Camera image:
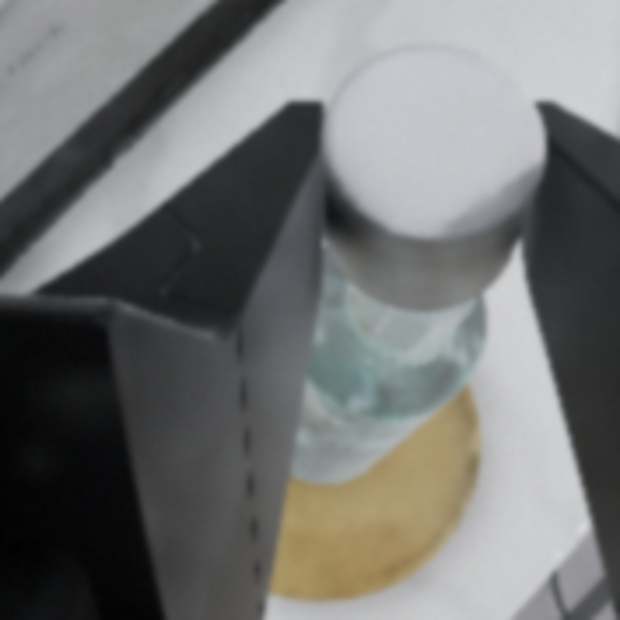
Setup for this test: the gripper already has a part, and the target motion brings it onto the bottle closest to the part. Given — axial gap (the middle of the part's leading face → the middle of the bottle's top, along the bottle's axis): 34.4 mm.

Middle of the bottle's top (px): x=429, y=270
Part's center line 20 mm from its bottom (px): x=434, y=139
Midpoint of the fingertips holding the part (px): x=404, y=145
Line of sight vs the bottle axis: 23.1 degrees
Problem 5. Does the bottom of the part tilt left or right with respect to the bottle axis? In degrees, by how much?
Right, 8.6 degrees
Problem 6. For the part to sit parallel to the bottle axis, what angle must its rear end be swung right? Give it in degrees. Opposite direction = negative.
8.6
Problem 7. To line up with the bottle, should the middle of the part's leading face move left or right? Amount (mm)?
Right, 9.2 mm
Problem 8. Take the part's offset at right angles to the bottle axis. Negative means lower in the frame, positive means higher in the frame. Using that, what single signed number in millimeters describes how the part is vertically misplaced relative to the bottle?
-5.7 mm
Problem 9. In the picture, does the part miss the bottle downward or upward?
It misses downward in the picture.
